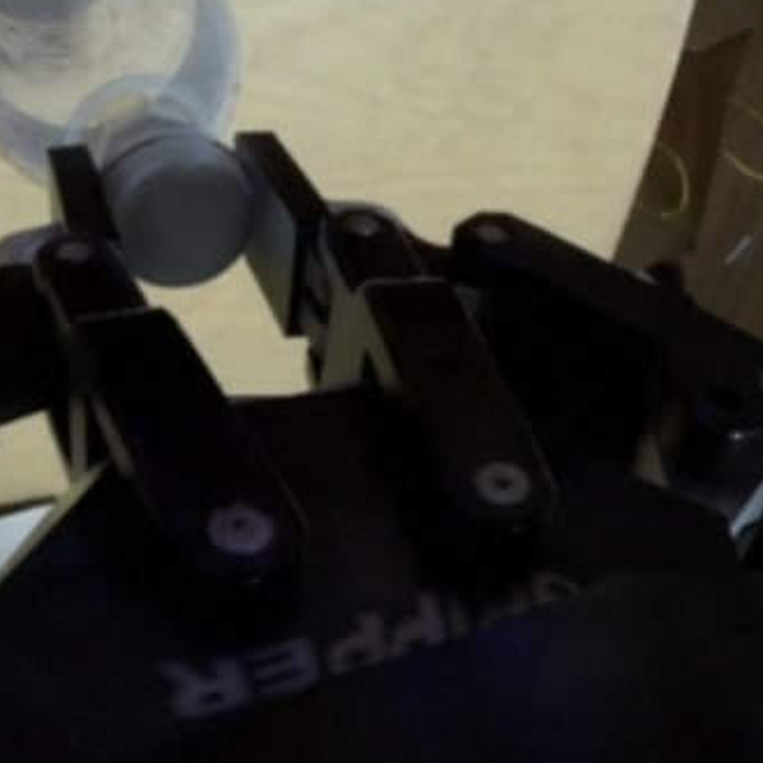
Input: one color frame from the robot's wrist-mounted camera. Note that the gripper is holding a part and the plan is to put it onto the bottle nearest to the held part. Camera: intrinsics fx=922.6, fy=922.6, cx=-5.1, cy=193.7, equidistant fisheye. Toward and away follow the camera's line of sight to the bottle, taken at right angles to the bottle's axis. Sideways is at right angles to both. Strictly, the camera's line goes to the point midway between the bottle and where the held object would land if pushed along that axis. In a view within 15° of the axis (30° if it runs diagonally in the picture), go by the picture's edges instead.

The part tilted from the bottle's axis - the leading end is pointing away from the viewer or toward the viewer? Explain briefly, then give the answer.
Leading end at (168, 200)
10 mm back along its center line: (179, 225)
If it were straight, that would be at (181, 228)
The difference has a component of 3.7 px toward the viewer
At about 4.94 px/mm, that's 3.7 / 4.94 = 0.7 mm
Its rear end leans asin(0.7 / 10) = 4° that way, so its leading end points away from the viewer
Answer: away
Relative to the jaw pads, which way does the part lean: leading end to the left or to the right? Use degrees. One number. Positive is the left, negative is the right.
0
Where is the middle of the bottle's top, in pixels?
(151, 164)
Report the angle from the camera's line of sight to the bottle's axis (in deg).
29°
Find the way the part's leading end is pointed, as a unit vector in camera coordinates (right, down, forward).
[-0.02, -0.41, 0.91]
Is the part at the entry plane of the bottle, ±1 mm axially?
no
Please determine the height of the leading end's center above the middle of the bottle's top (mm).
13.6 mm
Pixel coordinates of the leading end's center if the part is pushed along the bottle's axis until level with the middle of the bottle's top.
(153, 167)
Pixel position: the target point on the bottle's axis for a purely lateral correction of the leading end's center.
(167, 198)
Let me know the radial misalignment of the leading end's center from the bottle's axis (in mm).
0.6 mm
